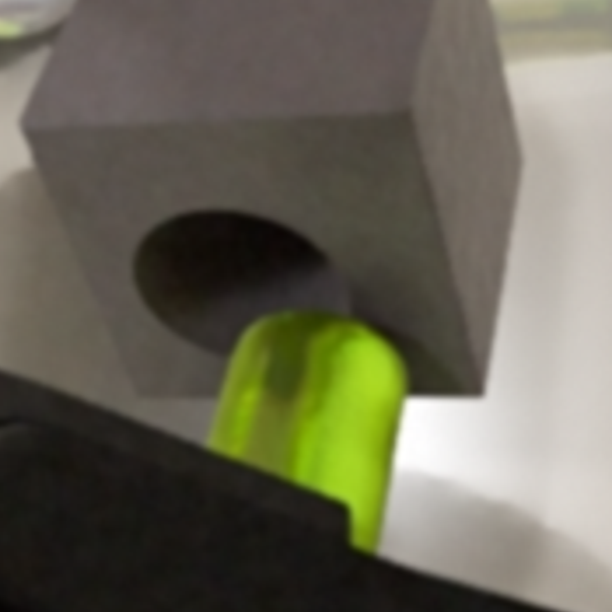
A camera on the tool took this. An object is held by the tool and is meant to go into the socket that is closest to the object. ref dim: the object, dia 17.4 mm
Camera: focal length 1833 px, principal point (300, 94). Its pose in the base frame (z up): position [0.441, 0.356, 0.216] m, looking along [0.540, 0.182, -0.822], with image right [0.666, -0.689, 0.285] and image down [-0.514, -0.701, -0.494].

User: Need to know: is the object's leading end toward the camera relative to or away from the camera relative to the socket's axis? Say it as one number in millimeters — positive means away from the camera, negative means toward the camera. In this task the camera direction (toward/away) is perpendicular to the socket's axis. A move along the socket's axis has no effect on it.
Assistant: 3.6
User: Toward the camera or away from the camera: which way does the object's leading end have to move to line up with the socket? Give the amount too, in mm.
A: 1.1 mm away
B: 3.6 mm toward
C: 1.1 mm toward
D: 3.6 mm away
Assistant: B
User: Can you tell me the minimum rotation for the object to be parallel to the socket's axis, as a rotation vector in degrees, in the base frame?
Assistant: [0, -1, 0]
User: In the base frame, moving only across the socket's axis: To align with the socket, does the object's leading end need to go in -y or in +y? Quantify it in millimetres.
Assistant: +y, 9.3 mm
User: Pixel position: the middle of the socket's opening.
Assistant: (239, 288)
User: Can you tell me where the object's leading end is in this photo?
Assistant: (323, 363)
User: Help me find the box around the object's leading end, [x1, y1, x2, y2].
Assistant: [238, 303, 409, 419]
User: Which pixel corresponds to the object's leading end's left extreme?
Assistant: (239, 340)
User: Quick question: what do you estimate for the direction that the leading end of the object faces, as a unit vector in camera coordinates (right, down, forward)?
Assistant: [0.19, -0.65, 0.74]
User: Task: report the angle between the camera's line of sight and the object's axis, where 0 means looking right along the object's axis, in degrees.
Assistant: 50.2 deg
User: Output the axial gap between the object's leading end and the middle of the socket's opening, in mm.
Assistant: 3.2 mm
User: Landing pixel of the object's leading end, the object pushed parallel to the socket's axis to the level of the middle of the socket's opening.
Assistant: (329, 338)
